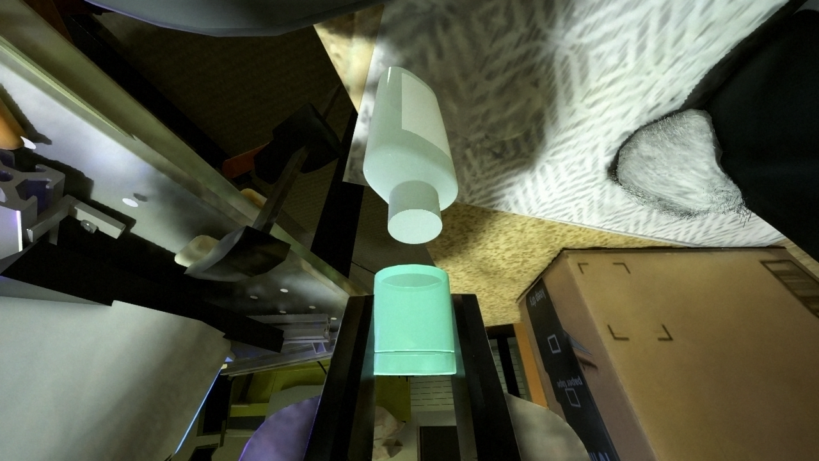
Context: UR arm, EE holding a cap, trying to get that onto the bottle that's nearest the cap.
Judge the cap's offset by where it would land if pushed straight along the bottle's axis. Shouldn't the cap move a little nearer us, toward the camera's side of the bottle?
Yes
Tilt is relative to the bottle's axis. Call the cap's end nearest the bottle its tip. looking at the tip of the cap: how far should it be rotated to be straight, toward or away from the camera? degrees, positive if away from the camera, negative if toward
+10°
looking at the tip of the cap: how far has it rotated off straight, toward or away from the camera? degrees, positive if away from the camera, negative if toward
-10°
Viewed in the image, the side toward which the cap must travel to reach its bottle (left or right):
Right
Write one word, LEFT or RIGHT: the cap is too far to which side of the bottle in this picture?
LEFT
